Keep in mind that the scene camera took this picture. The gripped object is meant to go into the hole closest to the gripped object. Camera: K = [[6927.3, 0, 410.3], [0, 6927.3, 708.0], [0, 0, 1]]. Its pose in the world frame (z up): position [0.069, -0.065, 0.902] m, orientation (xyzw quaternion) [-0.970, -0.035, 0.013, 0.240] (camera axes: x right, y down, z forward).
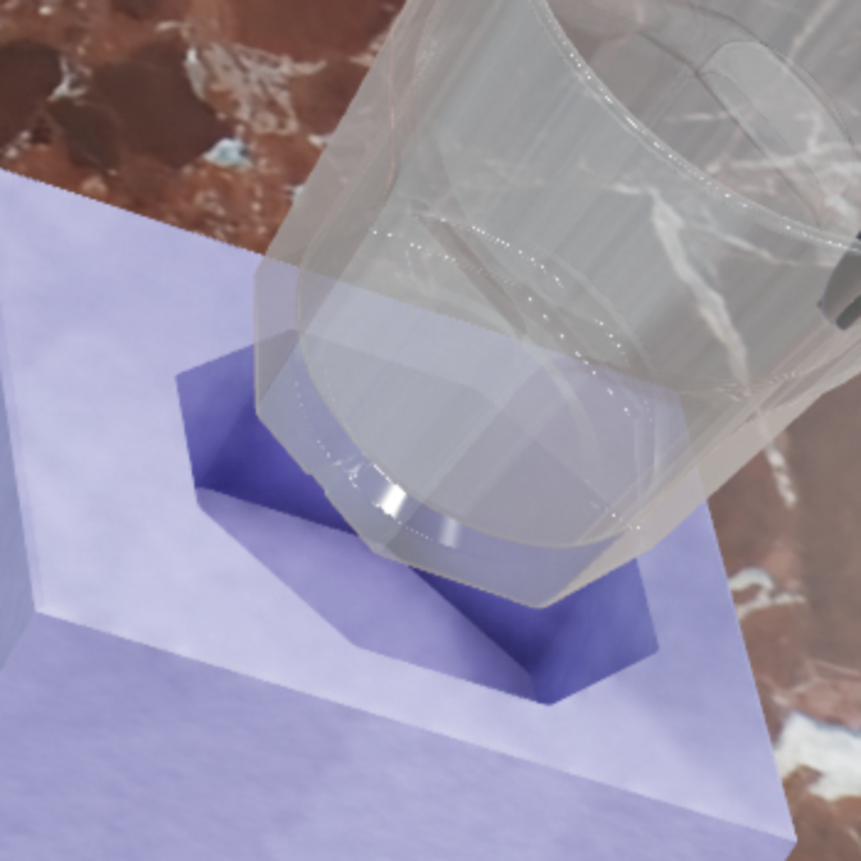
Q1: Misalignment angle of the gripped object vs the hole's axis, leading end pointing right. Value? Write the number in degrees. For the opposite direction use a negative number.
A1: -6
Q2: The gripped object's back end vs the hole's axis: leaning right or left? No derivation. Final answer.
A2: Right
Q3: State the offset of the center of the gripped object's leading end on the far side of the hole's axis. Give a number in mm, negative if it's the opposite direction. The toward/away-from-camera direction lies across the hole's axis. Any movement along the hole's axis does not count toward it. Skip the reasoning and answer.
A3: 13.4
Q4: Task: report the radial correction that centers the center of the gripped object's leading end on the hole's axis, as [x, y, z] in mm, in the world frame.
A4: [0.1, -12.2, 6.4]
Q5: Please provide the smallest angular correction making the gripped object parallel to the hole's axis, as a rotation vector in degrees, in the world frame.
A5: [-11, -1, 6]
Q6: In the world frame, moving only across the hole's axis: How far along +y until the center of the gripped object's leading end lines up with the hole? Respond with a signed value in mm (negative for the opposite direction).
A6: -12.2
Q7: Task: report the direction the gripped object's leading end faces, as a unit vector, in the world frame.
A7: [-0.47, -0.23, -0.86]
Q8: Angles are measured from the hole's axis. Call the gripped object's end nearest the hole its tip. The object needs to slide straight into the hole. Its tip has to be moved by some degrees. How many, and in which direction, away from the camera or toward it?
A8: 11 degrees, toward the camera.
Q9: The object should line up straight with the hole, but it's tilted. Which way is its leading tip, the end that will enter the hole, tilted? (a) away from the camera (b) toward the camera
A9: a
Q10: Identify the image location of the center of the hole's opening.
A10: (417, 513)
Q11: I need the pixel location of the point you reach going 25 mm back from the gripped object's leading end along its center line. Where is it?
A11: (537, 306)
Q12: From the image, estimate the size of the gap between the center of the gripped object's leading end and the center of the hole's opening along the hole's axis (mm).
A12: 7.6
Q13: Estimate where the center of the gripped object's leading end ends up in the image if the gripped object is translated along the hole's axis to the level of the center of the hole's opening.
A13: (423, 459)
